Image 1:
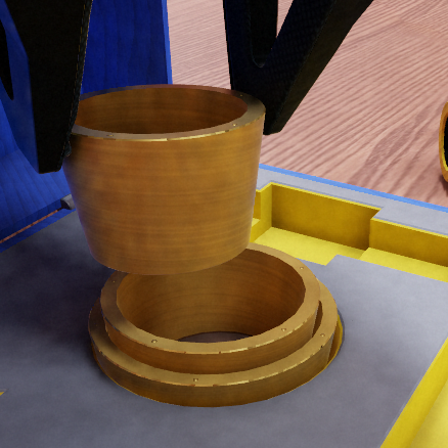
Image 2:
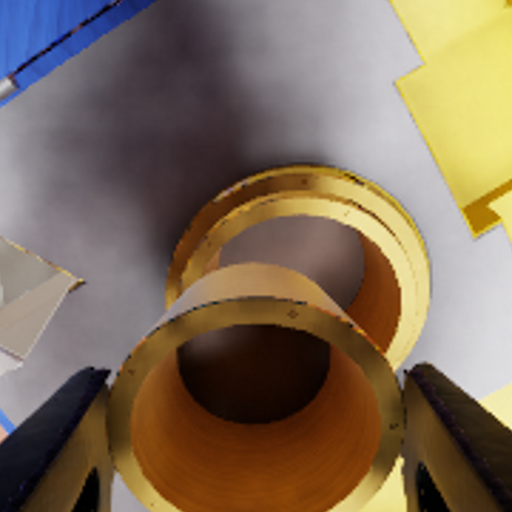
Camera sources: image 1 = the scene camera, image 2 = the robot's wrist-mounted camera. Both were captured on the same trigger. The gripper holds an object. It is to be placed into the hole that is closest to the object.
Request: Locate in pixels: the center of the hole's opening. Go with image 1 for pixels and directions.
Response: [213, 289]

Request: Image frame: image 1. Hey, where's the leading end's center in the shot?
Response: [171, 242]

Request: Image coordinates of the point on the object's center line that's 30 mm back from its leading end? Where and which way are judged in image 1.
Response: [159, 109]

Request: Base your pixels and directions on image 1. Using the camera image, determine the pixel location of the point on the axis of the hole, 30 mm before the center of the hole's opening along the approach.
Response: [208, 173]

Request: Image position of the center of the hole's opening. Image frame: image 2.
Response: [298, 314]

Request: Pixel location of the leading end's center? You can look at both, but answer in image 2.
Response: [253, 349]

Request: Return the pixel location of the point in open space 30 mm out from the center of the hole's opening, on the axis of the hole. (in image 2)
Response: [310, 395]

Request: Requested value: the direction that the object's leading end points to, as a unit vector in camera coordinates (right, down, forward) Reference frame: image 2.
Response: [0.03, -0.20, 0.98]

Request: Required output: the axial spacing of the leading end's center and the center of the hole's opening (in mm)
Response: 15 mm

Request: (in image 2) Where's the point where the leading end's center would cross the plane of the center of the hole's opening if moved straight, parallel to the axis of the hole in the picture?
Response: [253, 313]

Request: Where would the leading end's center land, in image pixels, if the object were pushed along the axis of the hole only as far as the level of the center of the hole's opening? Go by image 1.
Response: [175, 300]

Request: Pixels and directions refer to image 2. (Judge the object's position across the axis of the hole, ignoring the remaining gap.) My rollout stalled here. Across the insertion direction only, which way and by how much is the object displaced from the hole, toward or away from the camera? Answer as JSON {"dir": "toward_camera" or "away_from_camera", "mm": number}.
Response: {"dir": "toward_camera", "mm": 1}

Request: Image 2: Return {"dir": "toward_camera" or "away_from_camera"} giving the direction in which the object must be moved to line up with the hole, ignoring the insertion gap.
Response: {"dir": "away_from_camera"}

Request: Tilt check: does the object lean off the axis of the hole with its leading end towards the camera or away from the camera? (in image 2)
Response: away

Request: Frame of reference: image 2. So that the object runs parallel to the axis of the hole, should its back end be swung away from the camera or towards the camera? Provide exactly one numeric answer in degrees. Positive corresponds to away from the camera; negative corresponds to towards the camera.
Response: 5

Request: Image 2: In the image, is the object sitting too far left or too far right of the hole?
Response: Left

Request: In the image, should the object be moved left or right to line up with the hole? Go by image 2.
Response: Right
